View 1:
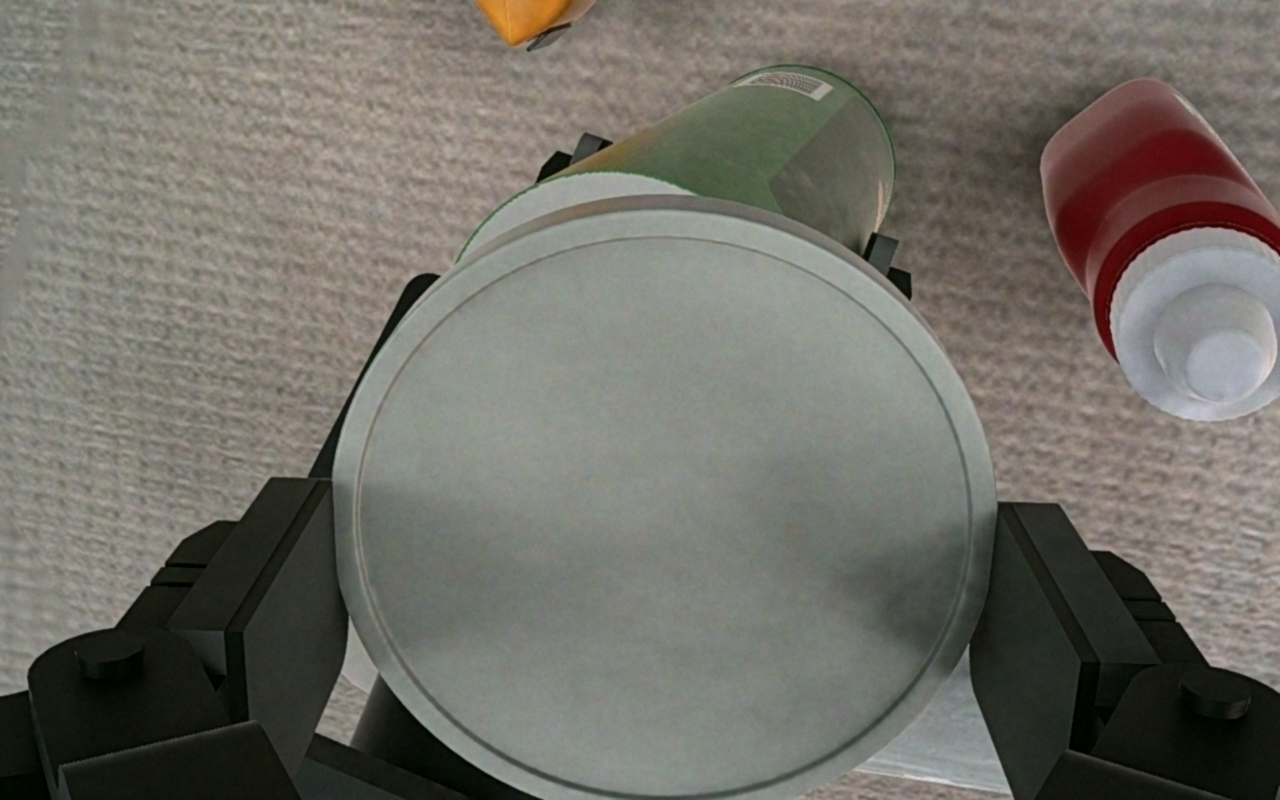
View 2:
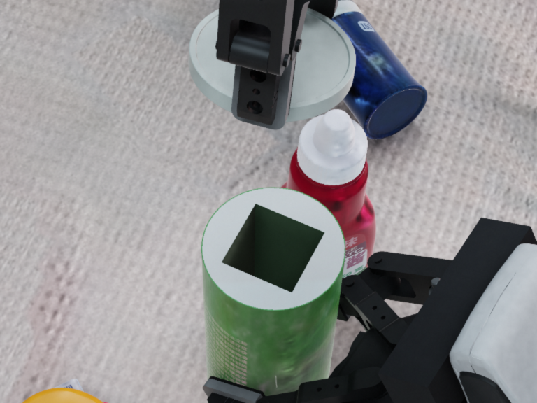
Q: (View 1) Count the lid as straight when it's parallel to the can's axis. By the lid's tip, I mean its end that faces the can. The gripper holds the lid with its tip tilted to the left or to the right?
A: The tip is tilted to the left.
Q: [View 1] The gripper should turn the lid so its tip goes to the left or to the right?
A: So the tip goes to the right.
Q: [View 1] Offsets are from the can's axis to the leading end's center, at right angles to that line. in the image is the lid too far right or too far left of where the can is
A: too far right
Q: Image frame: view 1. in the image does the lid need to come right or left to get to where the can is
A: left
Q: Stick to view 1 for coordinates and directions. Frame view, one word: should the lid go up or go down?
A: down
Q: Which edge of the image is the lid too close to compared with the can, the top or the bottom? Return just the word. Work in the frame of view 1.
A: top
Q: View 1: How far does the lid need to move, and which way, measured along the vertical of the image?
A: 12.4 mm toward the bottom
